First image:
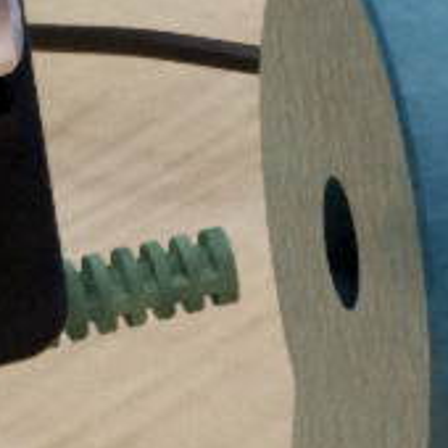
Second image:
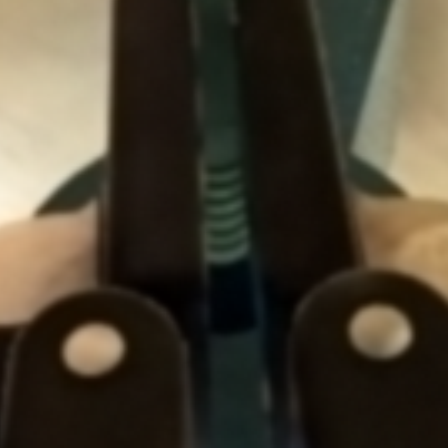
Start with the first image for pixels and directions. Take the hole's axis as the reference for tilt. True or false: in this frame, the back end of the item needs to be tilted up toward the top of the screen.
True

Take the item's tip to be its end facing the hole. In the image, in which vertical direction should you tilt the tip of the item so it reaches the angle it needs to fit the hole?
Down

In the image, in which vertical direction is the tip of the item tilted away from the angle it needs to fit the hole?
Up
